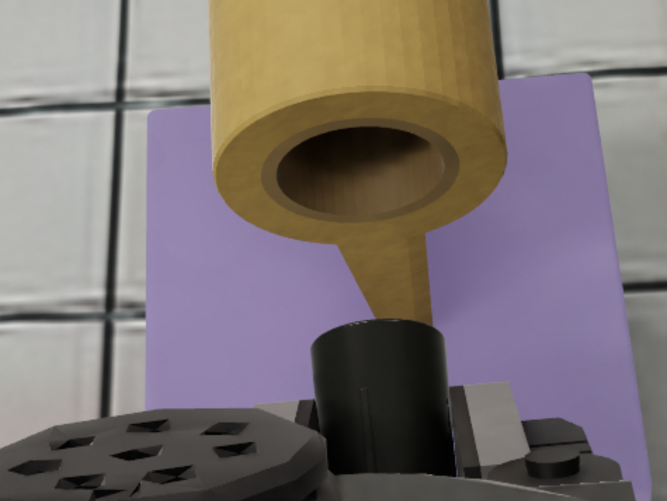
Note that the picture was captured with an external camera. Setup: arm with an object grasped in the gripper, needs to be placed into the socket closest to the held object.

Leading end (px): (377, 344)
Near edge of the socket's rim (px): (356, 126)
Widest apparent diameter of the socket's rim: 168 px
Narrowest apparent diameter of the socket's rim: 88 px
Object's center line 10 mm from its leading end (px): (384, 425)
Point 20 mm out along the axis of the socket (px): (371, 314)
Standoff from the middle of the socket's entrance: 25 mm
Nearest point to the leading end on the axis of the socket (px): (374, 355)
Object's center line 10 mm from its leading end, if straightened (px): (383, 422)
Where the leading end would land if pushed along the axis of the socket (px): (362, 159)
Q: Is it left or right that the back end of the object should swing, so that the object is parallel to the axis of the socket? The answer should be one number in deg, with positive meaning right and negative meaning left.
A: 0
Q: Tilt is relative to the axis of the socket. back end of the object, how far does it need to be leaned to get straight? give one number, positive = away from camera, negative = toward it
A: -5°
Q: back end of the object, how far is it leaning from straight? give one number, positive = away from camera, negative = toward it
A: +5°
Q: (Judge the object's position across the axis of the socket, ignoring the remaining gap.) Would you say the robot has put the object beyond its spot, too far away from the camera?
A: No
